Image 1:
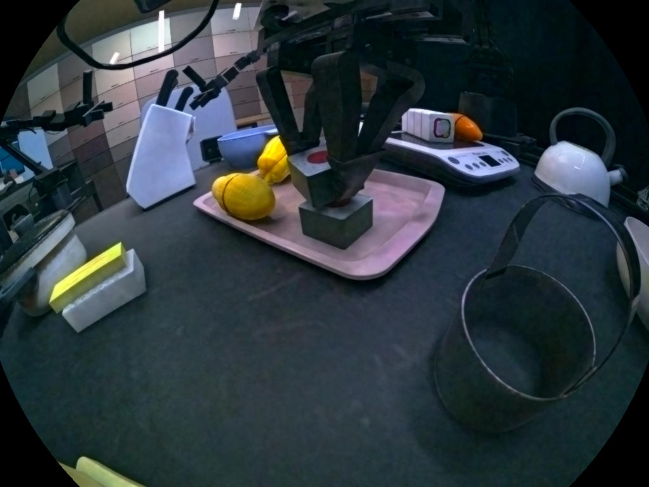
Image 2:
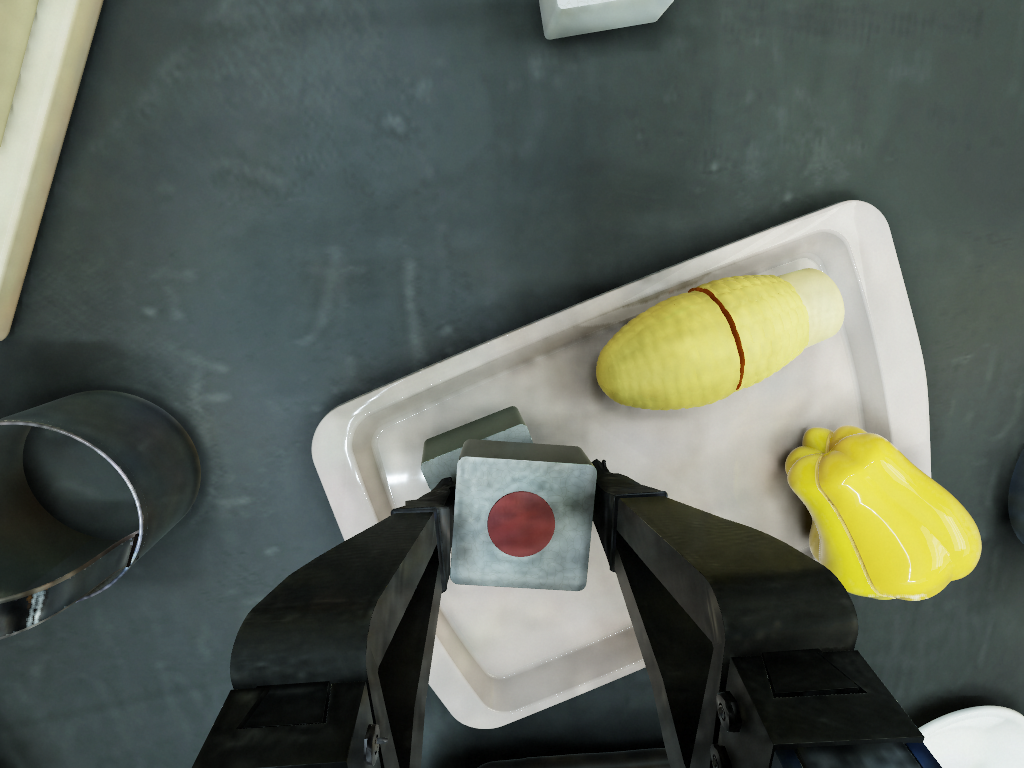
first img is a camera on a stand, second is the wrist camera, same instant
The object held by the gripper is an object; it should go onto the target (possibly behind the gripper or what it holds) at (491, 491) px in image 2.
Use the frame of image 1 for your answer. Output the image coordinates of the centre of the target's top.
[335, 200]
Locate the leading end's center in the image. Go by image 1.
[327, 186]
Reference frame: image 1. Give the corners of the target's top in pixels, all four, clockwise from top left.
[296, 205], [330, 186], [374, 196], [342, 219]
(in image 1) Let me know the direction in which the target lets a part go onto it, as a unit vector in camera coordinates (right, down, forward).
[0.09, 0.82, 0.57]
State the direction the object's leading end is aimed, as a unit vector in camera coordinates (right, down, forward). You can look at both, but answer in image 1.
[0.15, 0.72, 0.68]
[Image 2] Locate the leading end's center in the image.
[519, 497]
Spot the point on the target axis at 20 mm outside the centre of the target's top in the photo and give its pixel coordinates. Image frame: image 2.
[498, 522]
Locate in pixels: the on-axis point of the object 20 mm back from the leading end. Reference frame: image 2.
[522, 522]
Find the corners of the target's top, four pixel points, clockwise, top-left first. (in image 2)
[417, 464], [526, 422], [561, 515], [459, 556]
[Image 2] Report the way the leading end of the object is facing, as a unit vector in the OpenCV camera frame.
[-0.03, -0.11, 0.99]
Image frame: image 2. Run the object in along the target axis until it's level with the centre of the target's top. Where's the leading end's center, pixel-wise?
[516, 487]
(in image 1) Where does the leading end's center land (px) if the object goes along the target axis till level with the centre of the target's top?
[328, 197]
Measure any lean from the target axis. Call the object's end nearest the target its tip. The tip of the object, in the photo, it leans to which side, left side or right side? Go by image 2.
right
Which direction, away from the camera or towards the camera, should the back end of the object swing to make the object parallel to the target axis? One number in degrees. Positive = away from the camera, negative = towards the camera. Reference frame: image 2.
9
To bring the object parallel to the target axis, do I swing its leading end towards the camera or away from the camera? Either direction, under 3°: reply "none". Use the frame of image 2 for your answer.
Towards
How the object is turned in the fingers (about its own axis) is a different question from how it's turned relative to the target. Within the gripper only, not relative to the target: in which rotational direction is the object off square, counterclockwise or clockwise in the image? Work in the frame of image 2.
Clockwise
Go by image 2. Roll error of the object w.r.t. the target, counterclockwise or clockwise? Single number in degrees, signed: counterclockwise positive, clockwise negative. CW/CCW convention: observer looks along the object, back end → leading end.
-25
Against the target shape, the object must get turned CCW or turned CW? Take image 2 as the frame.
CCW
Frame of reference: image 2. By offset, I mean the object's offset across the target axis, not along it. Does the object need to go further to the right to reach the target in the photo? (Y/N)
N
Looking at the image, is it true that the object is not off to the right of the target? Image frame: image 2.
No
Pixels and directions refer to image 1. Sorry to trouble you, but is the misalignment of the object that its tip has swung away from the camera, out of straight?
Yes
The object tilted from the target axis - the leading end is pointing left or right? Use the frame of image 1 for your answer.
Right
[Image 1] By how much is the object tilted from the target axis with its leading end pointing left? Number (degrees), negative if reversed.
-4
